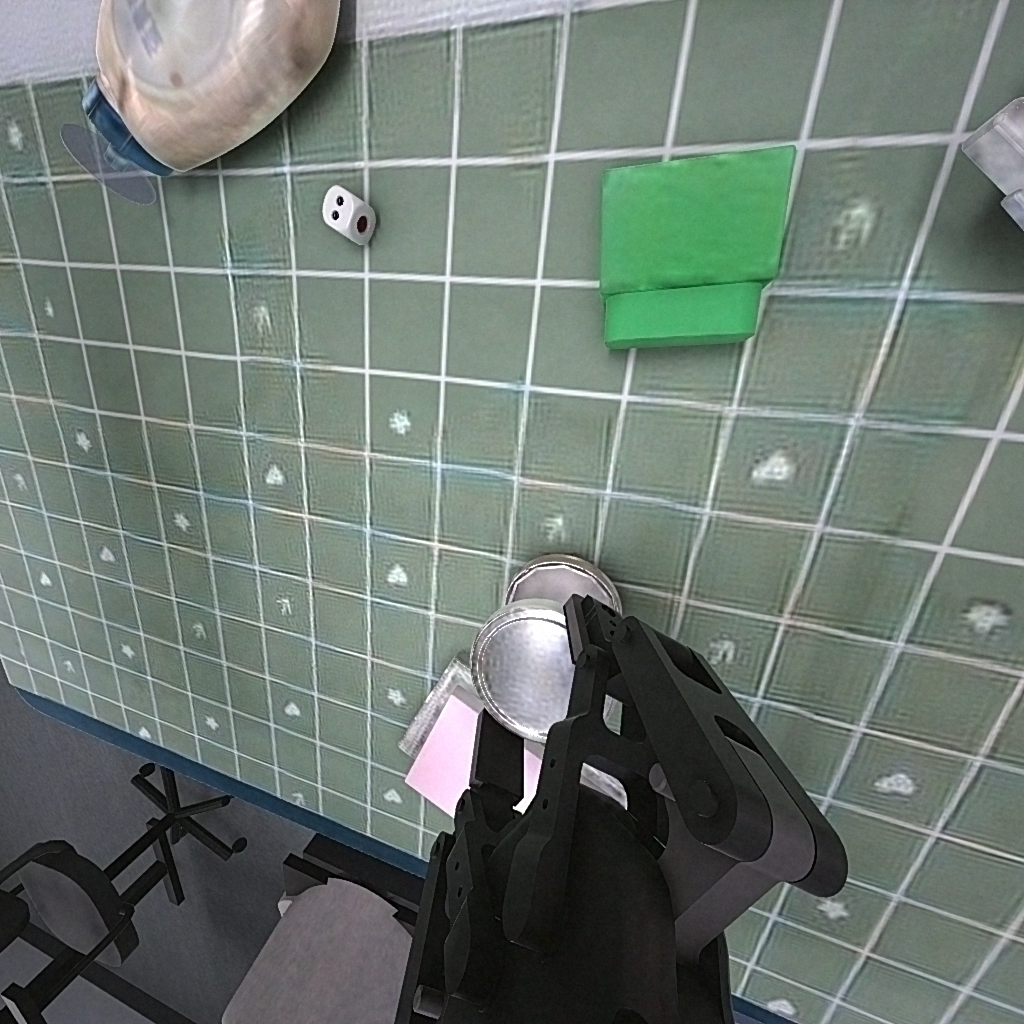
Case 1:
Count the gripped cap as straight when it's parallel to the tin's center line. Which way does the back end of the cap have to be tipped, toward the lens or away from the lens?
Away from the lens
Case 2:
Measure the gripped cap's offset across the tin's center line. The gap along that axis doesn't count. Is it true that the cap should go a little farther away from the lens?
No
